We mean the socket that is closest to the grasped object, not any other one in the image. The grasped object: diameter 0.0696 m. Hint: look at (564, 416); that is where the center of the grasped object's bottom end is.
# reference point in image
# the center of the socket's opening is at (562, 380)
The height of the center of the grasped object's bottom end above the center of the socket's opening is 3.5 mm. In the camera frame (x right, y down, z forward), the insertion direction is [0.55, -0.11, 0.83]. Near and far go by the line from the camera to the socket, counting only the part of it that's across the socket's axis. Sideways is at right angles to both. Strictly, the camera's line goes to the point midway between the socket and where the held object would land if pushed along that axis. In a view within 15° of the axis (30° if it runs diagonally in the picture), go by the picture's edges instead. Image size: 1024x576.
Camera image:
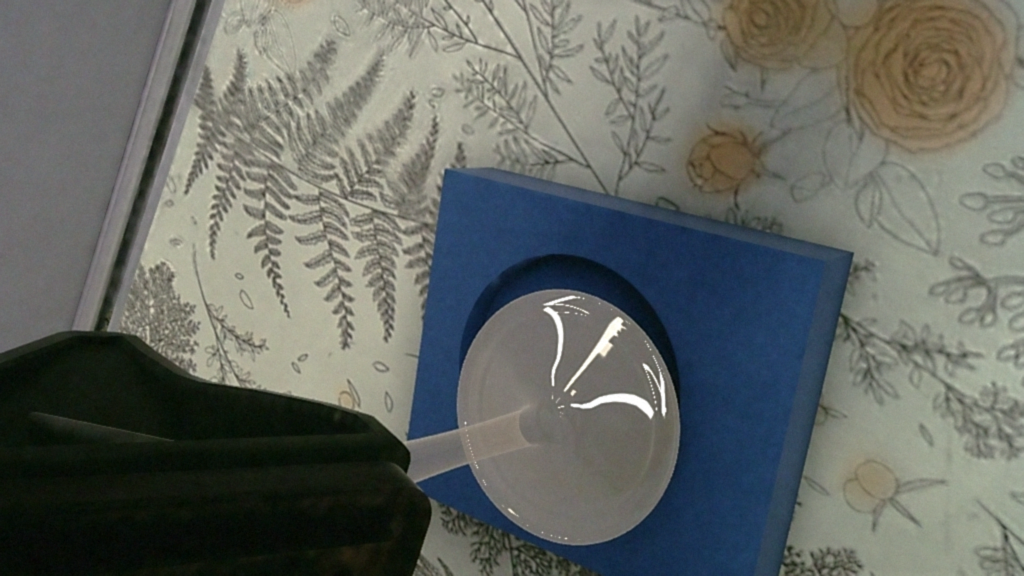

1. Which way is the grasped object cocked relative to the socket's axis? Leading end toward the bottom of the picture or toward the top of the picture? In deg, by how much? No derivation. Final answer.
Down, 3°
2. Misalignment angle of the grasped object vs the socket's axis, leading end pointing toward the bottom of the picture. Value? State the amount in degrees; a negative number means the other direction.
3
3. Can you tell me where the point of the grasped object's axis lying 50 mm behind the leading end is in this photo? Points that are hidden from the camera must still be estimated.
(455, 448)
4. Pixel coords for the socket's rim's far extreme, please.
(469, 418)
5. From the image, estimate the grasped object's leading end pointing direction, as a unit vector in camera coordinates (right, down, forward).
[0.55, -0.05, 0.83]
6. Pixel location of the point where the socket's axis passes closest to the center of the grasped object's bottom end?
(556, 383)
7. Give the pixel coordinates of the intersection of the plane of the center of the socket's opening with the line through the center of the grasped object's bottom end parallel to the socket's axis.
(570, 413)
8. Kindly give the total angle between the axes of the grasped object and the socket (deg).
4°
